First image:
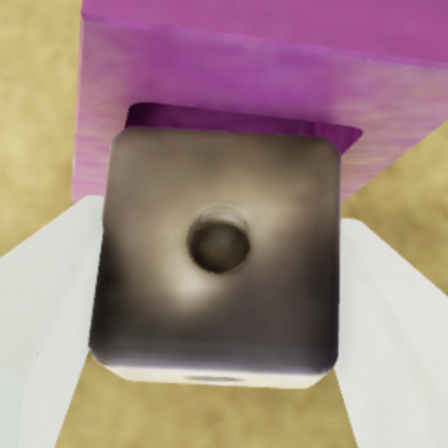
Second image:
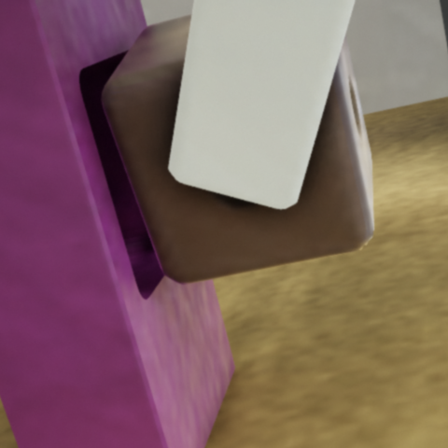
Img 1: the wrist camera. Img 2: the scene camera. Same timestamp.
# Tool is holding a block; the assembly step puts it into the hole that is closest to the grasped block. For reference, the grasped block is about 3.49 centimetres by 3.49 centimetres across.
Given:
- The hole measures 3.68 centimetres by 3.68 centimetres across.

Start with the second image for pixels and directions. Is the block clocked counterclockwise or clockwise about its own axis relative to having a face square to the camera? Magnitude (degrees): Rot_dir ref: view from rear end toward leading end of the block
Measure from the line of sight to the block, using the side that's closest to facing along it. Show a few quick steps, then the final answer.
Across its leading end, its midline runs from (116, 57) to (180, 243)
Square to the camera, that would run from (125, 52) to (173, 253)
So it's rolled about 19° counterclockwise
=> 19° counterclockwise
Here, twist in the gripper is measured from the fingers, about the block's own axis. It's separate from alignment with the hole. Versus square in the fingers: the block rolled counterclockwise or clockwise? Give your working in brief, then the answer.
Across its leading end, its midline runs from (116, 57) to (180, 243)
Square in the fingers, that would run from (118, 55) to (179, 246)
So it's rolled about 4° counterclockwise
=> Counterclockwise
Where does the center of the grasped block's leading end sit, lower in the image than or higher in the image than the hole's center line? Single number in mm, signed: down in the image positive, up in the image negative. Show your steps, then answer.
Leading end at (150, 155), hole at (140, 168)
Gap along the axis ≈ 2.5 mm
Pushed straight in, it lands at (136, 158)
Its miss has a component of 10.0 px up in the image
Scale that way ≈ 6.07 px/mm
Offset = 10.0 / 6.07 = 1.6 mm
=> -1.6
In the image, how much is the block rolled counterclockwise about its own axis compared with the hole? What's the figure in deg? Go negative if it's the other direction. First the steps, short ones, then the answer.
Across its leading end, its midline runs from (116, 57) to (180, 243)
Matched to the hole, that would run from (121, 53) to (177, 250)
So it's rolled about 11° counterclockwise
=> 11
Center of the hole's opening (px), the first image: (231, 149)
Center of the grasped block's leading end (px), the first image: (228, 159)
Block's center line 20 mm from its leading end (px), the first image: (220, 280)
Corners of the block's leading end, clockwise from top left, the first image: (114, 119), (339, 131), (320, 191), (137, 182)
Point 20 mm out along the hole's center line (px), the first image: (223, 267)
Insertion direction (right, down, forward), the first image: [0.05, -0.93, 0.36]
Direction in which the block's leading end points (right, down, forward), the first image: [0.04, -0.93, 0.37]
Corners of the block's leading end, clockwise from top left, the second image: (137, 28), (194, 203), (164, 291), (91, 92)
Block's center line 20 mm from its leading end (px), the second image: (265, 129)
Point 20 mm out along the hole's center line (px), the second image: (254, 143)
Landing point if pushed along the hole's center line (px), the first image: (229, 145)
